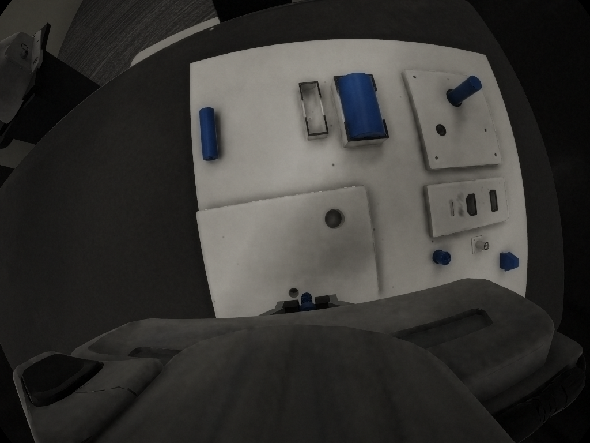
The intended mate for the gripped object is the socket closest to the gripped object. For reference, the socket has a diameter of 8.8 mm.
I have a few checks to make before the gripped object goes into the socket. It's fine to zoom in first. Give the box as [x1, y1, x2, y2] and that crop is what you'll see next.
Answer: [230, 230, 330, 330]
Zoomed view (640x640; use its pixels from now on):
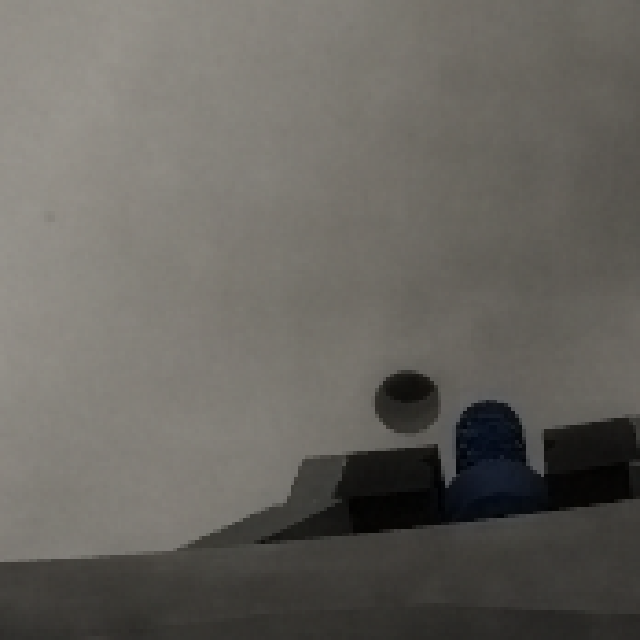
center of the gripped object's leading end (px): (489, 430)
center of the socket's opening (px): (407, 403)
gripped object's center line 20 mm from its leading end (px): (498, 507)
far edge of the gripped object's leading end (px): (490, 461)
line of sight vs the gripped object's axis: 25°
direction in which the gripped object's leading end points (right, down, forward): [-0.01, -0.13, 0.99]
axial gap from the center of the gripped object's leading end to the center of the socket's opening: 24.5 mm
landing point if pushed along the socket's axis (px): (480, 372)
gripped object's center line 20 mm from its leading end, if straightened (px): (497, 489)
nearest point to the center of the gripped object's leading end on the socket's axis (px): (406, 465)
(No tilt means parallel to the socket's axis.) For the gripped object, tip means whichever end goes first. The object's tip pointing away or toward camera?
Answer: toward
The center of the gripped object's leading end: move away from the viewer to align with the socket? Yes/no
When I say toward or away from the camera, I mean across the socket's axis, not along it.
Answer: yes
